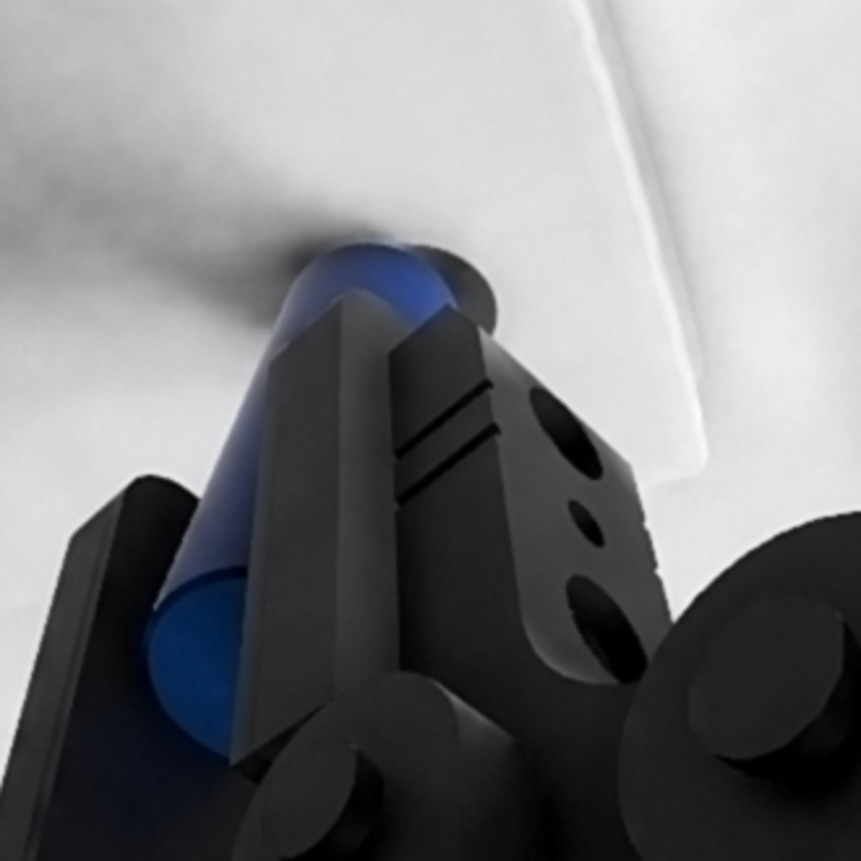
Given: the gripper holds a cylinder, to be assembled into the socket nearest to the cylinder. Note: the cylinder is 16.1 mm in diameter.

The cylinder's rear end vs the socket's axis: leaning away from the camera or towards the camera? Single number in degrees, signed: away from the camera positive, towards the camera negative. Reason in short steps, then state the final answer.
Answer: Leading end at (372, 323)
10 mm back along its center line: (358, 374)
If it were straight, that would be at (367, 402)
The difference has a component of 23.7 px towards the camera
At about 8.34 px/mm, that's 23.7 / 8.34 = 2.8 mm
Its rear end leans asin(2.8 / 10) = 16° that way, so its leading end points away from the camera
Answer: -16
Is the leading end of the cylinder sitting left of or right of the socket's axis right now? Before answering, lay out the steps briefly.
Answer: Leading end at (372, 323), socket at (406, 315)
Gap along the axis ≈ 3.4 mm
Pushed straight in, it lands at (373, 299)
Its miss has a component of 33.4 px left
Scale that way ≈ 10.71 px/mm
Offset = 33.4 / 10.71 = 3.1 mm
Answer: left
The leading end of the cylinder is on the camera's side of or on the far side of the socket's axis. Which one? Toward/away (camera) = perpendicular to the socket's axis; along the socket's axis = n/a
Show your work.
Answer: Leading end at (372, 323), socket at (406, 315)
Gap along the axis ≈ 3.4 mm
Pushed straight in, it lands at (373, 299)
Its miss has a component of 14.6 px towards the camera
Scale that way ≈ 8.04 px/mm
Offset = 14.6 / 8.04 = 1.8 mm
Answer: camera's side
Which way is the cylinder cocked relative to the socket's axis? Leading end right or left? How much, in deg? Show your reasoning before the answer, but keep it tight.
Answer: Leading end at (372, 323)
10 mm back along its center line: (358, 374)
If it were straight, that would be at (367, 402)
The difference has a component of 10.3 px left
At about 11.78 px/mm, that's 10.3 / 11.78 = 0.9 mm
Its rear end leans asin(0.9 / 10) = 5° that way, so its leading end points right
Answer: 5 degrees right
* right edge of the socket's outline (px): (496, 319)
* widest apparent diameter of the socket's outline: 178 px
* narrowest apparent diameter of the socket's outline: 133 px
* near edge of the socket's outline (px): (409, 244)
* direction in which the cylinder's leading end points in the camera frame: [0.21, -0.51, 0.84]
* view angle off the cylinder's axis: 26 degrees
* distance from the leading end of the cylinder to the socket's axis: 3.6 mm
